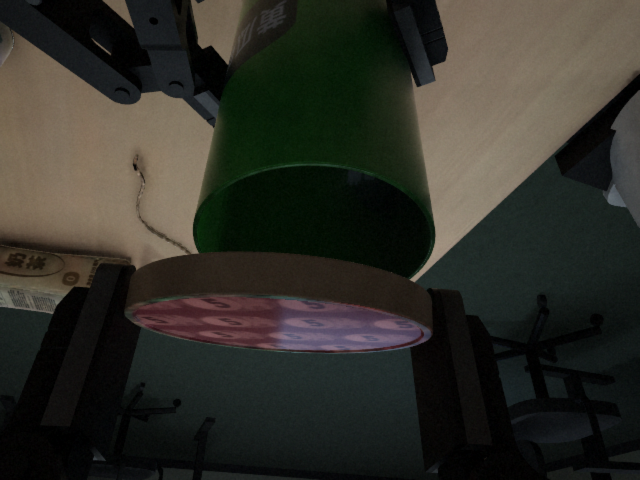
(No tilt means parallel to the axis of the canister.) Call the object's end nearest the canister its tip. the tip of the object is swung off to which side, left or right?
right

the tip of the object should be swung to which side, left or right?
left

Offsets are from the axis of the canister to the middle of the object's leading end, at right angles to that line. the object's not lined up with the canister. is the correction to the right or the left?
to the right

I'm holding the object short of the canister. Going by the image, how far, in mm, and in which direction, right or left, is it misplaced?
7 mm, left

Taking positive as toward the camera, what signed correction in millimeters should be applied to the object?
-6 mm

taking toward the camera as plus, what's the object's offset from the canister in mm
+6 mm

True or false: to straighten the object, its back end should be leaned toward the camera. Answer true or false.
true
